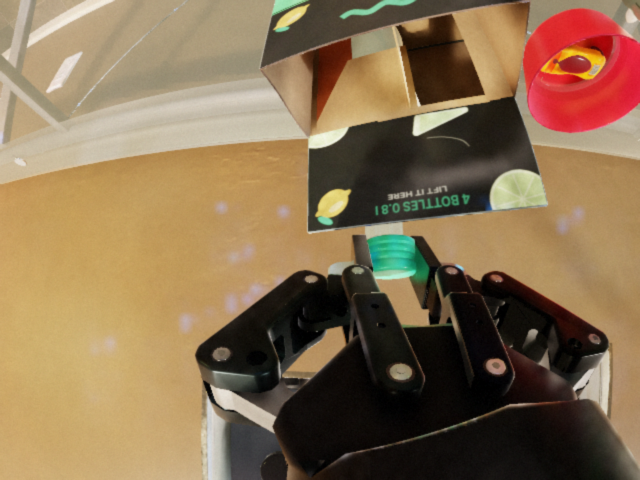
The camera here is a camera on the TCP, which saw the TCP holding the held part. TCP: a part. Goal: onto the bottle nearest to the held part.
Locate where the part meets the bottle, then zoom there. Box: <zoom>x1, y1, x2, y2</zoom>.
<zoom>330, 190, 430, 290</zoom>
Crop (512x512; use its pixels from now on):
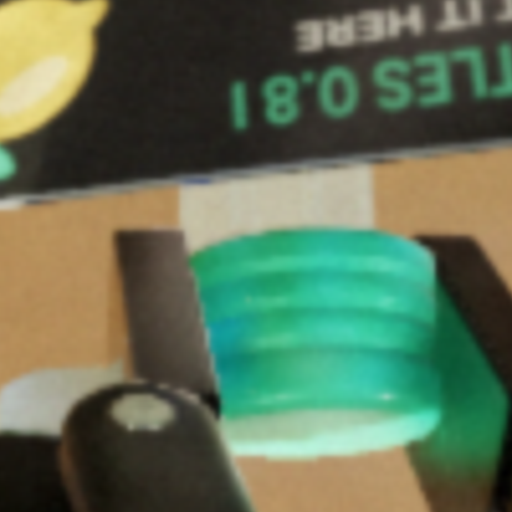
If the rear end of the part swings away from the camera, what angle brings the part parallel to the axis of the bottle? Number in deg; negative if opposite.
0
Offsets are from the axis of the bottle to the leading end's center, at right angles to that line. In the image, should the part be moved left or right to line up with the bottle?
Left
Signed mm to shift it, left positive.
2.4 mm
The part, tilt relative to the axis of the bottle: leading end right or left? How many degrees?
0°
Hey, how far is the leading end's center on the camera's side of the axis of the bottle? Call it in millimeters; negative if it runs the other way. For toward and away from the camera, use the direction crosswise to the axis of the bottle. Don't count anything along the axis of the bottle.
3.0
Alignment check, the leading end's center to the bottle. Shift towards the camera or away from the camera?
Away
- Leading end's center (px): (305, 265)
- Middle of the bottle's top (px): (280, 252)
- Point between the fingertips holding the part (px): (291, 315)
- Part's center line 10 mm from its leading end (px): (309, 364)
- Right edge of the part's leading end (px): (436, 259)
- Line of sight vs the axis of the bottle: 73°
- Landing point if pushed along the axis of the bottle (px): (304, 242)
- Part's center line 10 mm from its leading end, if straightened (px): (309, 364)
